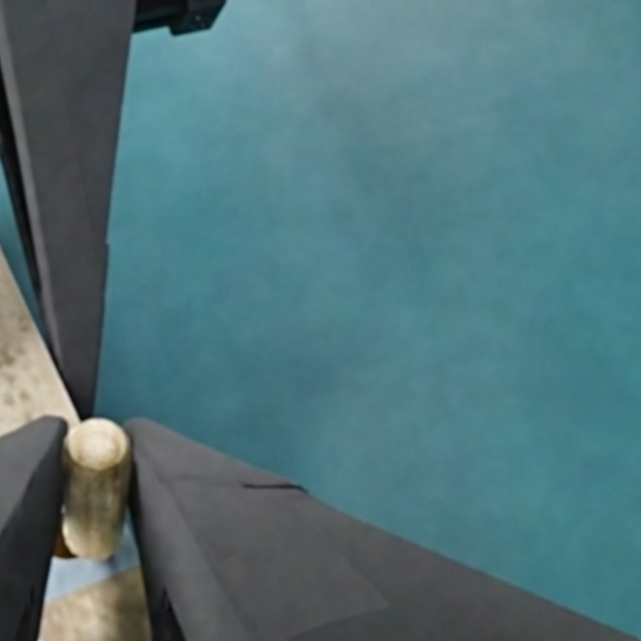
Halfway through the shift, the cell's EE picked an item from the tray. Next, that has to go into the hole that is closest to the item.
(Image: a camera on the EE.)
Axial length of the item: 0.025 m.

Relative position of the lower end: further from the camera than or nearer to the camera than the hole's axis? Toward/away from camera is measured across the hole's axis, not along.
nearer
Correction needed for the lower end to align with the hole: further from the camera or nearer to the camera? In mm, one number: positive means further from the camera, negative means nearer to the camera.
3
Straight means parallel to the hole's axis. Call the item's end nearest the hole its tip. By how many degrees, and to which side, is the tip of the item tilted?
4° to the left
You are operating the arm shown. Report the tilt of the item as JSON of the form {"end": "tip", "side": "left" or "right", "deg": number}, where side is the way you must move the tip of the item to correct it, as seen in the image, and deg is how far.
{"end": "tip", "side": "right", "deg": 4}
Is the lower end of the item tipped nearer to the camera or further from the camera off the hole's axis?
further
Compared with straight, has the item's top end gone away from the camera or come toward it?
Toward
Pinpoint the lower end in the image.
(94, 536)
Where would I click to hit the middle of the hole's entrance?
(69, 535)
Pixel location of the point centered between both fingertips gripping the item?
(96, 435)
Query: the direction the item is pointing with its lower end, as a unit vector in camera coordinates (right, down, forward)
[-0.05, 0.68, 0.74]
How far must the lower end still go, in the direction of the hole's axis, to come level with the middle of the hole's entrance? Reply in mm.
3 mm
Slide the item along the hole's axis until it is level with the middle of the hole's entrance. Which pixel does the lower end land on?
(96, 549)
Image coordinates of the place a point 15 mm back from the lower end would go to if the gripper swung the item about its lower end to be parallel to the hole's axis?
(82, 465)
